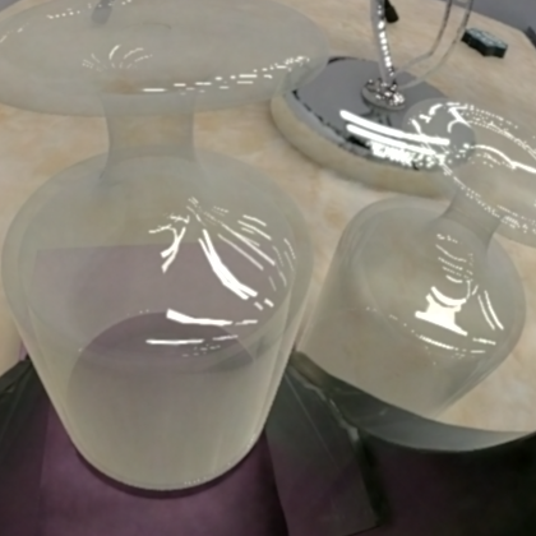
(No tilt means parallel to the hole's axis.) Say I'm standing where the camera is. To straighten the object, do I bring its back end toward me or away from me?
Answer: Toward

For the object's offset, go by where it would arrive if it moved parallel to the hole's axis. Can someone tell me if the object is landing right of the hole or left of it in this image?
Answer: It's landing right of it.
